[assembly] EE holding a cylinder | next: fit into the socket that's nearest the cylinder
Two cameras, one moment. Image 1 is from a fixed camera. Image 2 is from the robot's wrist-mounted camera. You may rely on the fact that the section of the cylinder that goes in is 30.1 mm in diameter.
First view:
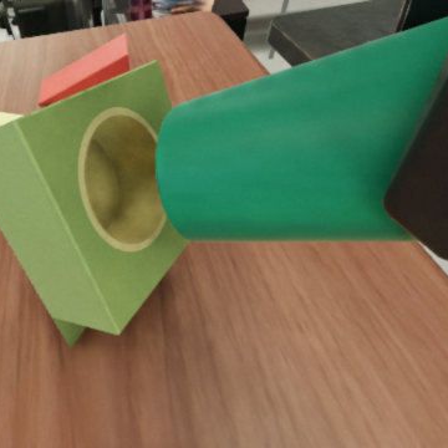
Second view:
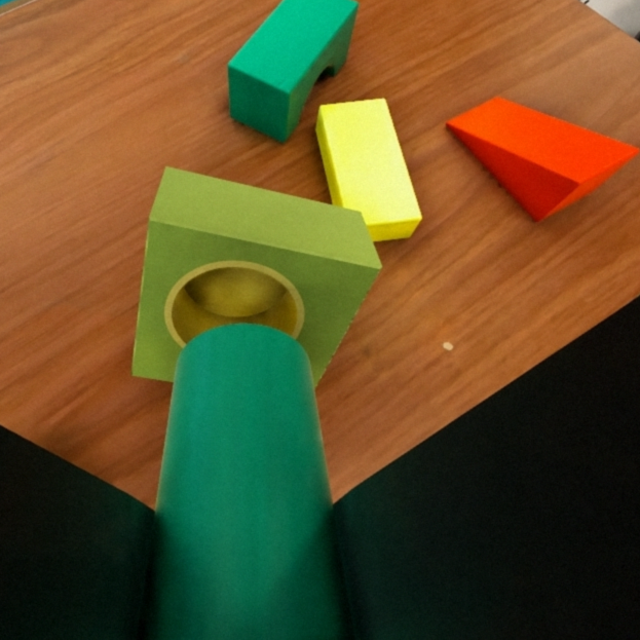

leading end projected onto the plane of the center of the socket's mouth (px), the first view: (139, 181)
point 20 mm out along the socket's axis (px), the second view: (232, 382)
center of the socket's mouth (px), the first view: (131, 180)
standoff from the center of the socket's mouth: 14.6 mm
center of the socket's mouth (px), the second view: (234, 318)
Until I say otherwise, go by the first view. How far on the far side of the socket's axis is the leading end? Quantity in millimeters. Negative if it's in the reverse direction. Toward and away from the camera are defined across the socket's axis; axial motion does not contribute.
3.1
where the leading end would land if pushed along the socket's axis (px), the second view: (243, 325)
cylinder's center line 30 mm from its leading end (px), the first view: (364, 150)
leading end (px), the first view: (192, 173)
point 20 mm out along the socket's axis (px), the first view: (208, 169)
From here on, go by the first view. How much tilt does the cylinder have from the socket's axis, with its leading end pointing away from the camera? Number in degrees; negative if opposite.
-0.8
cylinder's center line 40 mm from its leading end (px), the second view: (243, 566)
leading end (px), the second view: (243, 369)
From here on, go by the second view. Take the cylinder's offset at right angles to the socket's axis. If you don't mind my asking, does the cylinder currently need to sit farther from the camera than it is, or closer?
closer
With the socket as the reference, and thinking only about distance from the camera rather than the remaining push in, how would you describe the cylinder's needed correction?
Closer to the camera
